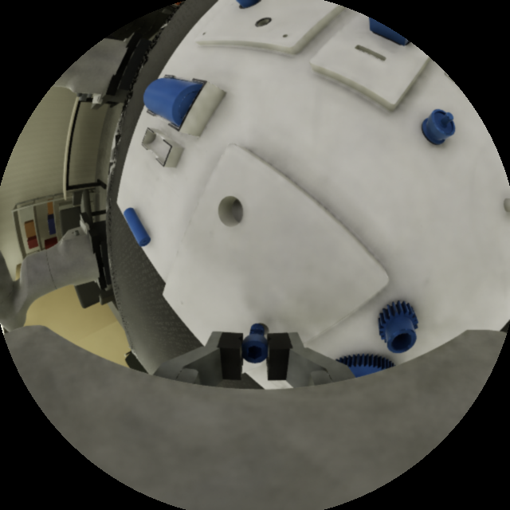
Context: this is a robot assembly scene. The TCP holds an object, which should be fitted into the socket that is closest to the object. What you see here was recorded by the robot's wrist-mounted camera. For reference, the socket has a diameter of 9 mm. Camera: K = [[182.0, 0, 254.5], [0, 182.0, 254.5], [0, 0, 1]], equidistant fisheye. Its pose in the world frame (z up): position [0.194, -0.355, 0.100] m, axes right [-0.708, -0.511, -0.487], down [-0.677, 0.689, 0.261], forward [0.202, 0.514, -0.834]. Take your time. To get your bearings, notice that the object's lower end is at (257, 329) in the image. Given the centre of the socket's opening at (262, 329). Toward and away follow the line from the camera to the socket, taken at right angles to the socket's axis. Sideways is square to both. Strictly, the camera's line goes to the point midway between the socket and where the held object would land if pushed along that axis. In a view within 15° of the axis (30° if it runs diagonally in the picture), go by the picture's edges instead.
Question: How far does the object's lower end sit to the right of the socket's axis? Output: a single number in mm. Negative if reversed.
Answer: -2.2
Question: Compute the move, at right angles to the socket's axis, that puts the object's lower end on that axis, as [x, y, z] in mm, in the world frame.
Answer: [-2.6, 2.7, 0.0]
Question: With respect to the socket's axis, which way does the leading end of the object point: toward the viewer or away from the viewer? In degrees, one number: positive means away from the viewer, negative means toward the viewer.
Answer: 28
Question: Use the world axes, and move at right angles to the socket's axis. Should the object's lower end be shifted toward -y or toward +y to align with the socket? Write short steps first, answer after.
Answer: Move to the right ≈ 2.2 mm, along [-0.99, -0.14, 0.00]
Move away from the viewer ≈ 3.1 mm, along [-0.14, 0.99, 0.00]
y: 2.2 × -0.14 + 3.1 × 0.99 = 2.8 mm
So: +y
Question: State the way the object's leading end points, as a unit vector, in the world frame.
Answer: [0.15, 0.49, -0.86]
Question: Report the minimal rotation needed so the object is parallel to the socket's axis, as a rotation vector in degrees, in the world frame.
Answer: [-29, 9, 0]
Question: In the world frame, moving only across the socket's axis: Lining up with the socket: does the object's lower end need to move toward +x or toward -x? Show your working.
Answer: Move to the right ≈ 2.2 mm, along [-0.99, -0.14, 0.00]
Move away from the viewer ≈ 3.1 mm, along [-0.14, 0.99, 0.00]
x: 2.2 × -0.99 + 3.1 × -0.14 = -2.6 mm
So: -x
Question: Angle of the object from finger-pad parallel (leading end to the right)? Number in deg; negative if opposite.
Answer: 3
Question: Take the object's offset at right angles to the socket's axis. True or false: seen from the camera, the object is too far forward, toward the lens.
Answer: True
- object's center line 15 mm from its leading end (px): (256, 340)
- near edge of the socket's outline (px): (265, 325)
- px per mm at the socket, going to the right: 1.6
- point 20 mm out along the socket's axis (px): (245, 349)
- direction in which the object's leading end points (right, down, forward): [0.06, 0.01, 1.00]
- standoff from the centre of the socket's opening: 5.4 mm
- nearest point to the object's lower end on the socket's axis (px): (258, 334)
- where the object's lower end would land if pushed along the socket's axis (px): (261, 324)
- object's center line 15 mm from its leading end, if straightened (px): (244, 344)
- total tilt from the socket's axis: 31°
